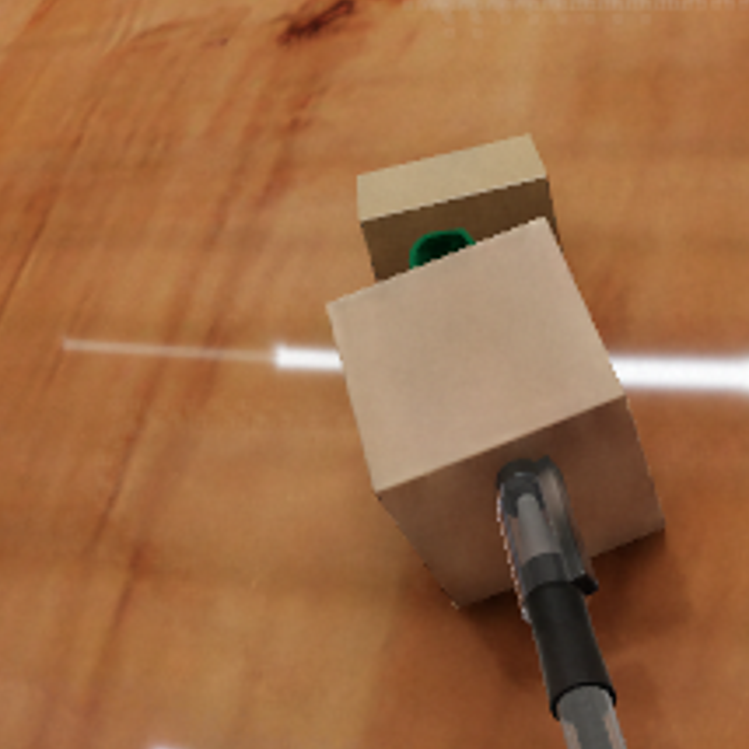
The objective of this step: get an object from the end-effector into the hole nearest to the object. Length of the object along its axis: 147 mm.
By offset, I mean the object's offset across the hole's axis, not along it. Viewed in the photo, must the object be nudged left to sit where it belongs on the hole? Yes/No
Yes
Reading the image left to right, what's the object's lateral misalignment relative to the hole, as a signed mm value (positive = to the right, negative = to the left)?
+8 mm
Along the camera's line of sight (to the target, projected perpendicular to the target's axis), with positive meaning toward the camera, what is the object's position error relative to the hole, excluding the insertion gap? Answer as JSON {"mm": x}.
{"mm": -7}
